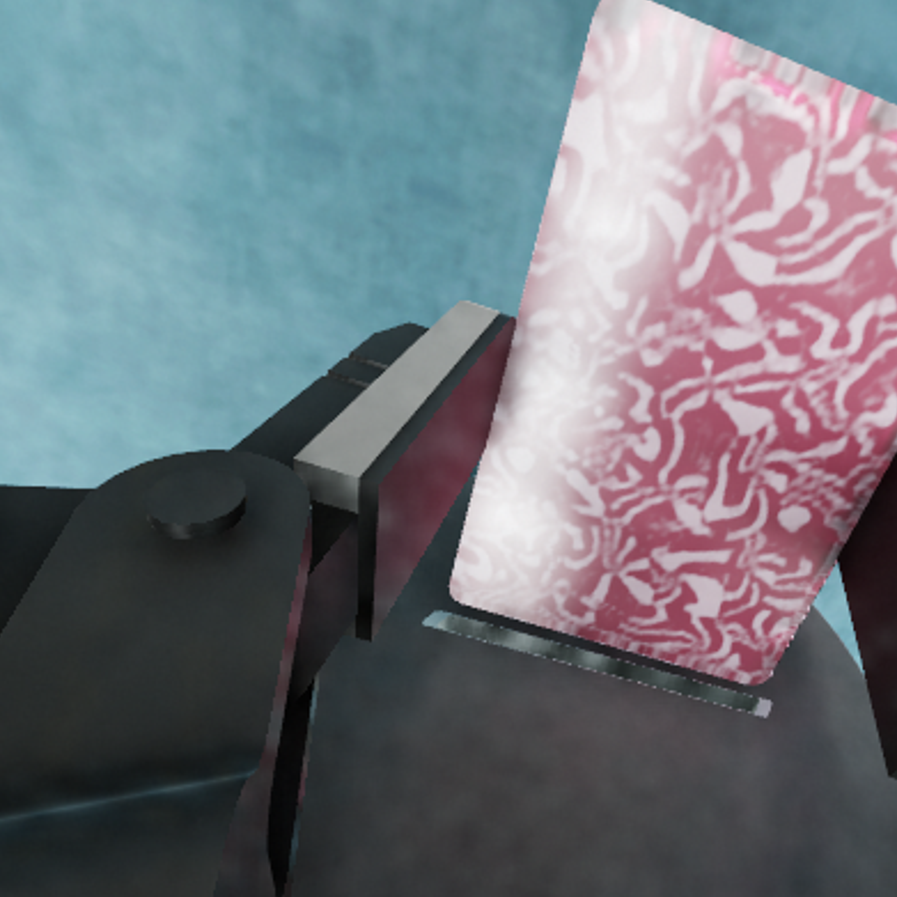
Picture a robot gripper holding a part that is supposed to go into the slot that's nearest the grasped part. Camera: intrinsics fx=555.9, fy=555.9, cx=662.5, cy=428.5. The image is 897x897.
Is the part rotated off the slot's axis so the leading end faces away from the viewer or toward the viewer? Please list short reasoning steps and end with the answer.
If it were straight, the part would be seen about 42° from end-on
It's seen about 47° from end-on
Its rear end leans 47 - 42 = 5° away from the viewer, so its leading end points toward the viewer
Answer: Toward
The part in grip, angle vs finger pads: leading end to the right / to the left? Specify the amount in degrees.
Left, 1 deg
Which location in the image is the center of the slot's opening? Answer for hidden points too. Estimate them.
[605, 664]
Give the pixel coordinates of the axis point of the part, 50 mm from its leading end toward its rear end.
[720, 395]
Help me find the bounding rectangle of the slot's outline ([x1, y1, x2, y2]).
[436, 612, 761, 715]
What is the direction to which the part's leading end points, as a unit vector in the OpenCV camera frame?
[-0.35, 0.87, 0.36]
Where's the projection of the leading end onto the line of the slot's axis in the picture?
[613, 646]
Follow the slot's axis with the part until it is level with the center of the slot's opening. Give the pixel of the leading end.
[604, 664]
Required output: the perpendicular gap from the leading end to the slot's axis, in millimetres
0.3 mm
